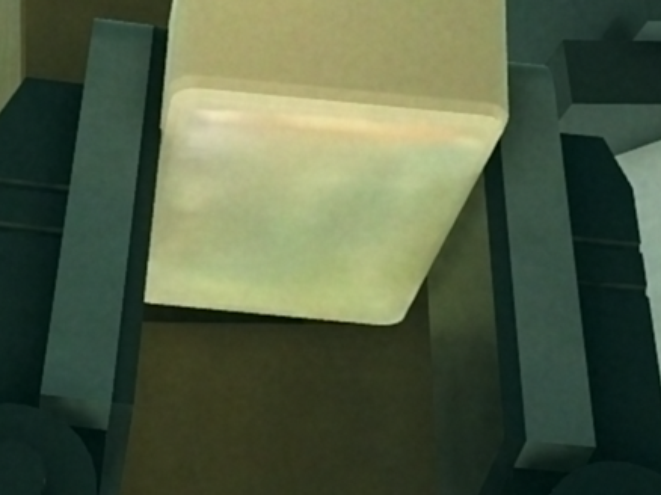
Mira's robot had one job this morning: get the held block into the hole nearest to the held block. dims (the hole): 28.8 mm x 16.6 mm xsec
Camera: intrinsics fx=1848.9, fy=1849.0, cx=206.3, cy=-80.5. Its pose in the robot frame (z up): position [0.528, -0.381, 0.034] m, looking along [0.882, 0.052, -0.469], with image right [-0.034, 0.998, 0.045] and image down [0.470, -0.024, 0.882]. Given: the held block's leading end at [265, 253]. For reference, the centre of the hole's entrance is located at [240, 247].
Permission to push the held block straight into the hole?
Not yet. Tilt the held block's rear end 7.2° right and 6.0° down in the image, pivoting on its leading end. Turn it 8.1° counterclockwise, as seen from its rear end. Move the held block 2.6 mm right and 7.2 mm up in the image. Then slide it straight in.
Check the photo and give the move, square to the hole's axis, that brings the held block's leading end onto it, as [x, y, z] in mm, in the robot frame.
[0.6, 2.8, -7.1]
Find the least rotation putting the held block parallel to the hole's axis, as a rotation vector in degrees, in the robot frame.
[1, 6, -7]
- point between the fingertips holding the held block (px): [303, 165]
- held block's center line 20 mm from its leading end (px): [295, 158]
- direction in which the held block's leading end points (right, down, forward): [-0.10, 0.57, 0.82]
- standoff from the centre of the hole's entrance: 19.8 mm
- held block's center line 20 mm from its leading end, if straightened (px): [324, 182]
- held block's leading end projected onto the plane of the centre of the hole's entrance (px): [217, 312]
